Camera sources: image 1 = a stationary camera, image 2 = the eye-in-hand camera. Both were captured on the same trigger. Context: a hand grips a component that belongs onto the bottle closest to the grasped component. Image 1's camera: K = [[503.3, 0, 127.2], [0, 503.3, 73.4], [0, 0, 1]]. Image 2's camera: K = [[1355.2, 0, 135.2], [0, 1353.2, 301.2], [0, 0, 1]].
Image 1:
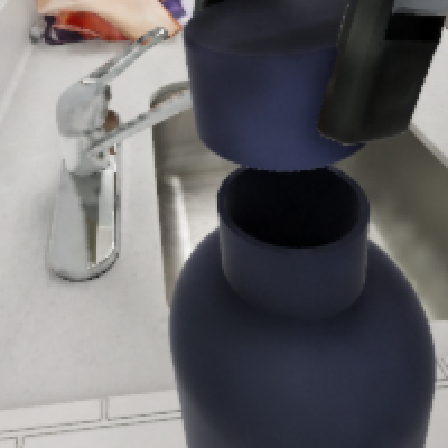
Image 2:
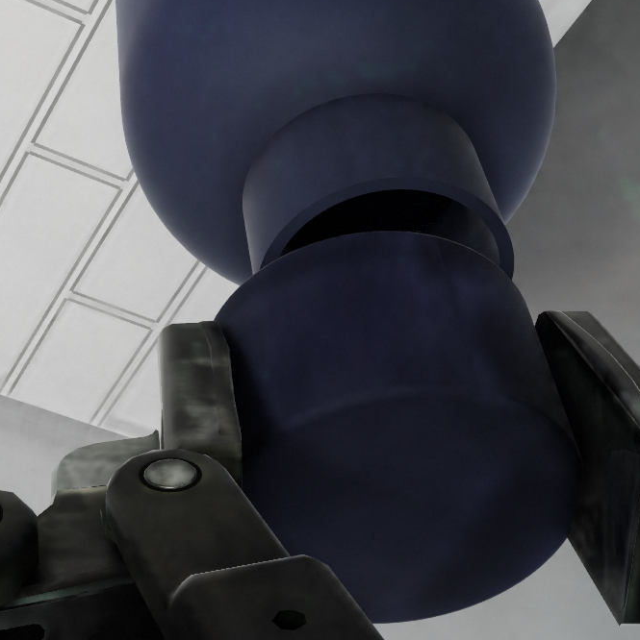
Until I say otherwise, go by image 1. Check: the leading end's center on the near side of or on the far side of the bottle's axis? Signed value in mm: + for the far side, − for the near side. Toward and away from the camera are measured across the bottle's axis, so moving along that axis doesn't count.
+7.3

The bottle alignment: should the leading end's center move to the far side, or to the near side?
near side

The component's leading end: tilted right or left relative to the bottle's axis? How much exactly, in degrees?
1.4° right
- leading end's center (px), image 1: (281, 120)
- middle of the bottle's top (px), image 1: (289, 199)
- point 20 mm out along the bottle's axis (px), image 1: (288, 132)
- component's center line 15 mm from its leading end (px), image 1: (278, 66)
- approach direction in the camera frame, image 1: [0.15, 0.89, 0.43]
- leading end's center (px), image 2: (364, 354)
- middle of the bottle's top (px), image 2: (384, 282)
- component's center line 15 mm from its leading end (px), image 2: (382, 440)
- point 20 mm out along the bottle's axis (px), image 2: (411, 380)
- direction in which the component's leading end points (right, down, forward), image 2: [-0.02, -0.67, 0.75]
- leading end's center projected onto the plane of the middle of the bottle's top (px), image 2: (341, 262)
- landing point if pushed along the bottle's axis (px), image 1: (282, 180)

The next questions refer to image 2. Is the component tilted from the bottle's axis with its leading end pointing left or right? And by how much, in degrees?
1.1° right

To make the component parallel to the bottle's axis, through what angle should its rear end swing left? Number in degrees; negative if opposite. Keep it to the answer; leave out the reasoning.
-1.1
